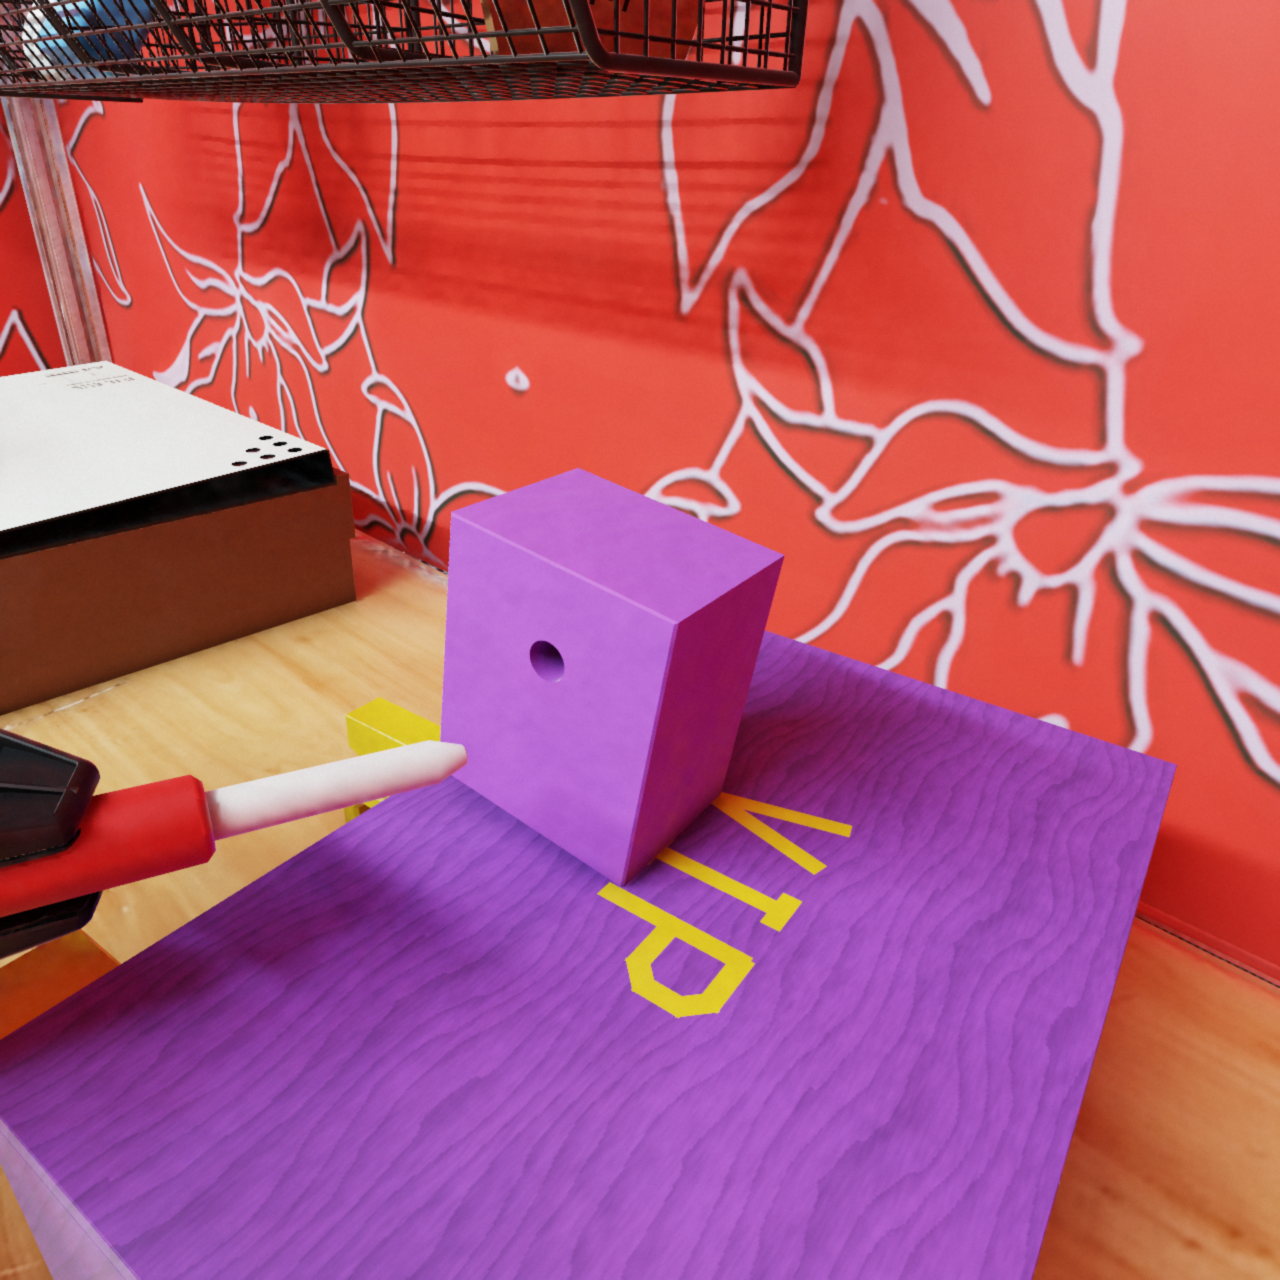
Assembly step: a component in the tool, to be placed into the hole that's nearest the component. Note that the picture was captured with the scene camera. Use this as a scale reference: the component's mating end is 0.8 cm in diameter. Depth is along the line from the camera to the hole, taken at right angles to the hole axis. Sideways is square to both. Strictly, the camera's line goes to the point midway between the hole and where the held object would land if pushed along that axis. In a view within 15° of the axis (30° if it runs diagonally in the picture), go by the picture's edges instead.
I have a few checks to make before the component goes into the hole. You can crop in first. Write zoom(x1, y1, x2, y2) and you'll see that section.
zoom(270, 510, 650, 890)
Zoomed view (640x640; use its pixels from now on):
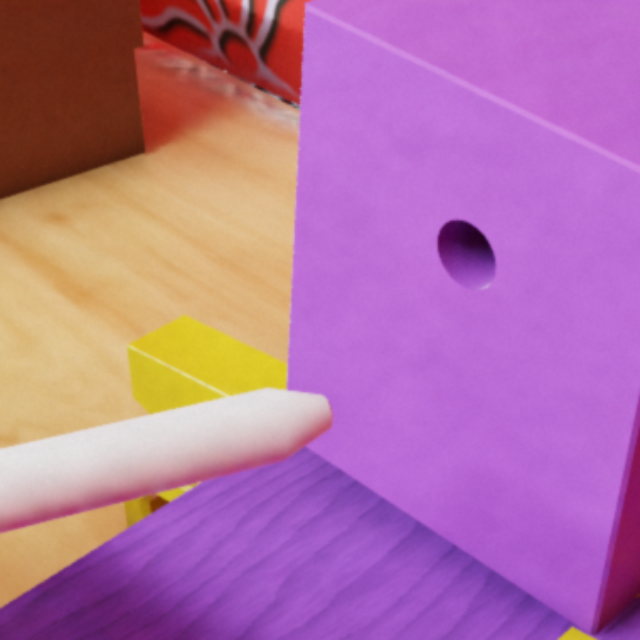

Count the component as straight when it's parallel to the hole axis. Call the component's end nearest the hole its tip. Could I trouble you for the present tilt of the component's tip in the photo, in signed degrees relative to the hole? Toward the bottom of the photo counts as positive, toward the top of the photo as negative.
+18°

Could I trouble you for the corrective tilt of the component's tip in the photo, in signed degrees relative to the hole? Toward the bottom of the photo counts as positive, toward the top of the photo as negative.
-18°

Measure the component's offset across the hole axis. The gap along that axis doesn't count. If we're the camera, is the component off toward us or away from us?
toward us

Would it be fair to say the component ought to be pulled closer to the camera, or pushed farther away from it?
pushed

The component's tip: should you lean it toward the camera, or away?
away

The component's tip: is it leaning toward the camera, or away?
toward
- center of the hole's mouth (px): (466, 255)
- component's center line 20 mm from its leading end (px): (142, 456)
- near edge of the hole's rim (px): (488, 241)
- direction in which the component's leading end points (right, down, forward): [0.86, -0.17, 0.49]
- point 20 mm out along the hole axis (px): (353, 320)

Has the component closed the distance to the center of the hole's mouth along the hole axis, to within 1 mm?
no
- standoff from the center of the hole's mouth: 30.6 mm
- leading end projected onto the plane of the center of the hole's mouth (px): (504, 299)
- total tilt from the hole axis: 25°
